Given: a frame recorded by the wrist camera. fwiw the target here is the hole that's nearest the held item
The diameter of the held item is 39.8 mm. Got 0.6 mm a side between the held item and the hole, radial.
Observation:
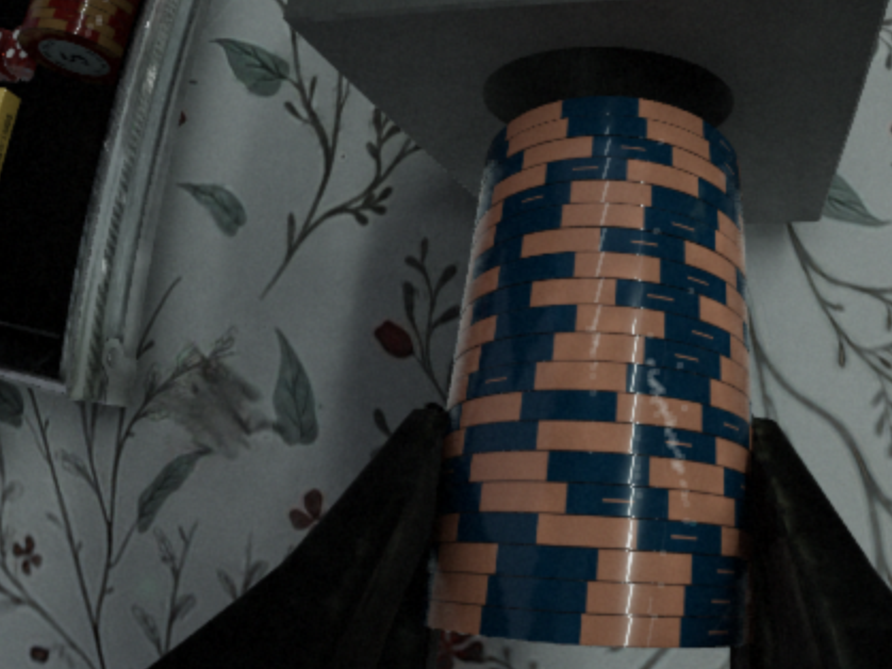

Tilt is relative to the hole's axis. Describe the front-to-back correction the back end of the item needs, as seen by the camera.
Leaning away from the camera
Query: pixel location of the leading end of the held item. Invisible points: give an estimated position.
(612, 176)
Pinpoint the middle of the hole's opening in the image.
(607, 105)
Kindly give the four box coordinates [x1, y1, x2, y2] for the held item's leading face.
[486, 94, 739, 239]
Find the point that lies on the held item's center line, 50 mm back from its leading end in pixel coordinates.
(595, 502)
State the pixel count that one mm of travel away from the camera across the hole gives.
2.4
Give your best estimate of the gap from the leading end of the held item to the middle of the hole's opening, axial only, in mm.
12 mm
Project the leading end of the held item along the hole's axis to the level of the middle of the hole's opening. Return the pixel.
(615, 103)
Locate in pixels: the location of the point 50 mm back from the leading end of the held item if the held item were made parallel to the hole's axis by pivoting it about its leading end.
(597, 504)
